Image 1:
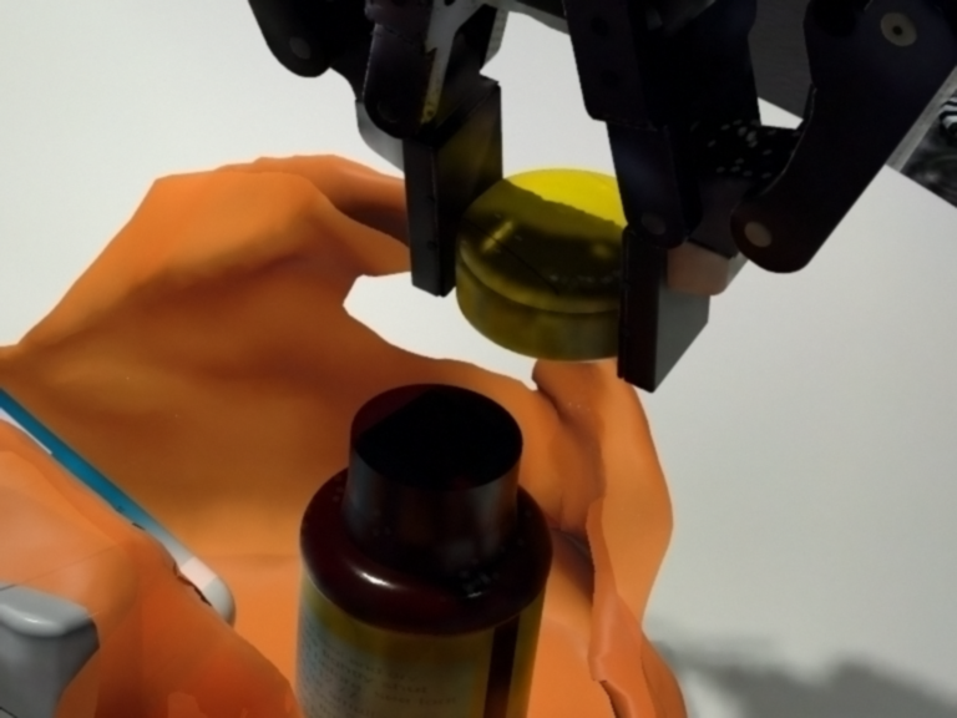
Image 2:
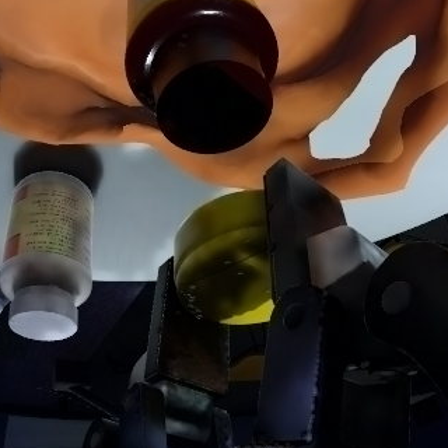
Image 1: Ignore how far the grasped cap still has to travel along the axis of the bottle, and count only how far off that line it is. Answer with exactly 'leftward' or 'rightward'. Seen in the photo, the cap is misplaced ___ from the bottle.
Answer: rightward

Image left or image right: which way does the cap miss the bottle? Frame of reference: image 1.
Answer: Image right

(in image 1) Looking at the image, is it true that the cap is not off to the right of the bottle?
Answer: No

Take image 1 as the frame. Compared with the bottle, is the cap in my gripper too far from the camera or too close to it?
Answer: It's too far from the camera.

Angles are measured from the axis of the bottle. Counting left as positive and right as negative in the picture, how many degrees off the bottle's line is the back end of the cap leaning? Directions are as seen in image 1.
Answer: 2°

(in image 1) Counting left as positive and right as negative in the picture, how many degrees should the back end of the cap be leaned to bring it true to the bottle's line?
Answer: -2°

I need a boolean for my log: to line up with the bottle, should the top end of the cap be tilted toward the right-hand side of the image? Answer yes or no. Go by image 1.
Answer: yes

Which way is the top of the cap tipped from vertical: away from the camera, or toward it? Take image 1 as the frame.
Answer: toward

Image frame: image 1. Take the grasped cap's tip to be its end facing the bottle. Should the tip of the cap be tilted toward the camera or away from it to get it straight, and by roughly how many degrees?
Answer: Toward the camera, 3°
